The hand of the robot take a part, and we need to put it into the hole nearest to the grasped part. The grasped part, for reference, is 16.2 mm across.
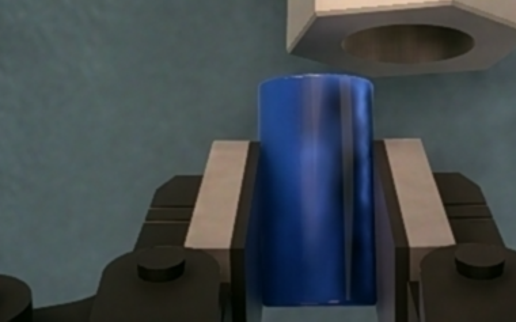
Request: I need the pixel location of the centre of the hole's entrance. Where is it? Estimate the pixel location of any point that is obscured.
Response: (407, 44)
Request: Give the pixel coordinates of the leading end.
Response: (315, 85)
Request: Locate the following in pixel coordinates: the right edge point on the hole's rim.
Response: (475, 44)
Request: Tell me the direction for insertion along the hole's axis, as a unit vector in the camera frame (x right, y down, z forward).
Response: [0.02, -0.94, 0.34]
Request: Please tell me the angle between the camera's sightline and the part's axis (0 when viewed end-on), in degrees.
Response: 79°
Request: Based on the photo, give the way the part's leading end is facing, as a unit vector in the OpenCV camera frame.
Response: [-0.01, -0.96, 0.27]
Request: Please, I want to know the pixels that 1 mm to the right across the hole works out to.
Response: 7.0
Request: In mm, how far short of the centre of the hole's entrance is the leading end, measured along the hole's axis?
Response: 6.1 mm
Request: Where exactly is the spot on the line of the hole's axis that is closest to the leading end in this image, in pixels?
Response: (408, 85)
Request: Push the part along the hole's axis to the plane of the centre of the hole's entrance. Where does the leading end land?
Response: (315, 44)
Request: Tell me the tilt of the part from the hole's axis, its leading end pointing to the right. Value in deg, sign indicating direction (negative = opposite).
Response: -1
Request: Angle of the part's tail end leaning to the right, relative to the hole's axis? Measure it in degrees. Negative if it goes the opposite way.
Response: 1
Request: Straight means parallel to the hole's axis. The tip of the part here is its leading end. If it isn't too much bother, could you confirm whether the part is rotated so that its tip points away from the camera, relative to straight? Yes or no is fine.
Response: No
